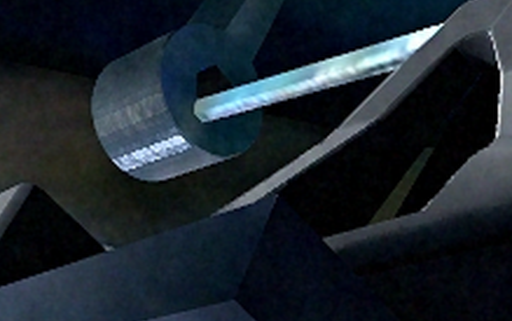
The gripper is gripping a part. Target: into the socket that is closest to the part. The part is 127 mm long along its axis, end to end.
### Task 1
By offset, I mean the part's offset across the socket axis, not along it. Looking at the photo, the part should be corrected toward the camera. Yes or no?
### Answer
No

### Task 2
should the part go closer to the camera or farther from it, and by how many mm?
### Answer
farther from the camera, 6.6 mm

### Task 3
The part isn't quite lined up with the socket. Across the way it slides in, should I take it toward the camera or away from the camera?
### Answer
away

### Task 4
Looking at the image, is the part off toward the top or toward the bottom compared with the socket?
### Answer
It's off toward the bottom of the image.

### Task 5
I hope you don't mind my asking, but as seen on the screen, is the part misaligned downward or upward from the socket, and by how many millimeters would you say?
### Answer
Downward, 3.4 mm

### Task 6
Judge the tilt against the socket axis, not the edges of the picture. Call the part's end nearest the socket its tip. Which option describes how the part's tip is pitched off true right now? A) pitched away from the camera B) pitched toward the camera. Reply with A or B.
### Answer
A

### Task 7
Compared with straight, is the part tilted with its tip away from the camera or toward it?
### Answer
It's tilted with its tip away from the camera.

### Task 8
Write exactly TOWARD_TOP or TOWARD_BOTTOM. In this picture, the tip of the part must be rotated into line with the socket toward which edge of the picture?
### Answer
TOWARD_BOTTOM

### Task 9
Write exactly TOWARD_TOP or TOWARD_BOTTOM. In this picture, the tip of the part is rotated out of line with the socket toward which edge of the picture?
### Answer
TOWARD_TOP
